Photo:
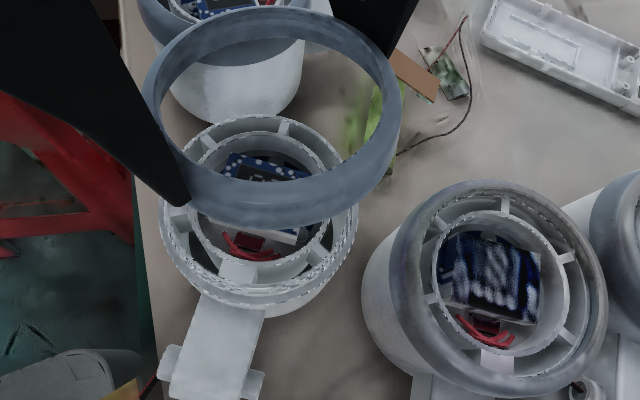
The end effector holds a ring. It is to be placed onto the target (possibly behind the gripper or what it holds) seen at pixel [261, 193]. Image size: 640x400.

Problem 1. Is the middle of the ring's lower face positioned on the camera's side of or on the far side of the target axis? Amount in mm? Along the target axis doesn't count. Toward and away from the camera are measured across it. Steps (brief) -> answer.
Leading end at (275, 118), target at (261, 193)
Gap along the axis ≈ 17.8 mm
Pushed straight on, it lands at (273, 152)
Its miss has a component of 41.9 px away from the camera
Scale that way ≈ 3.25 px/mm
Offset = 41.9 / 3.25 = 12.9 mm
Answer: far side, 12.9 mm
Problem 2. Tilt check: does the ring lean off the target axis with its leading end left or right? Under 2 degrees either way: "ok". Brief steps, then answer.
Leading end at (275, 118)
10 mm back along its center line: (273, 88)
If it were straight, that would be at (276, 93)
The difference has a component of 3.7 px left
At about 4.55 px/mm, that's 3.7 / 4.55 = 0.8 mm
Its top leans asin(0.8 / 10) = 5° that way, so its leading end points right
Answer: right
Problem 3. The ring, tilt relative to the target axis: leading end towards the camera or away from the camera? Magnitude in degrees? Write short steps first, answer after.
If it were straight, the ring would be seen about 33° from end-on
It's seen about 40° from end-on
Its top leans 40 - 33 = 7° away from the camera, so its leading end points towards the camera
Answer: towards, 7 degrees
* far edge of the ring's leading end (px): (277, 34)
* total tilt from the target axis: 9 degrees
